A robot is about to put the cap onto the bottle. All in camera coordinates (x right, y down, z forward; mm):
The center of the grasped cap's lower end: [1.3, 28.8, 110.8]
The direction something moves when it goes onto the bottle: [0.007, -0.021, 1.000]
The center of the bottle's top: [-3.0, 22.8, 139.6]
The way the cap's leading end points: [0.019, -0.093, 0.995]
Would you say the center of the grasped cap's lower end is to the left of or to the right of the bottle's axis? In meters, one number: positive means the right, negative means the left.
0.005
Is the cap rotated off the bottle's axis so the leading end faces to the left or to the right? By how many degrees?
right, 1 degree
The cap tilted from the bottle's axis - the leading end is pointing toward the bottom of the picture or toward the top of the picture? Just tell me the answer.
up
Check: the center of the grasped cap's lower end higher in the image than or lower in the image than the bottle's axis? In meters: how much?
lower, 0.005 m
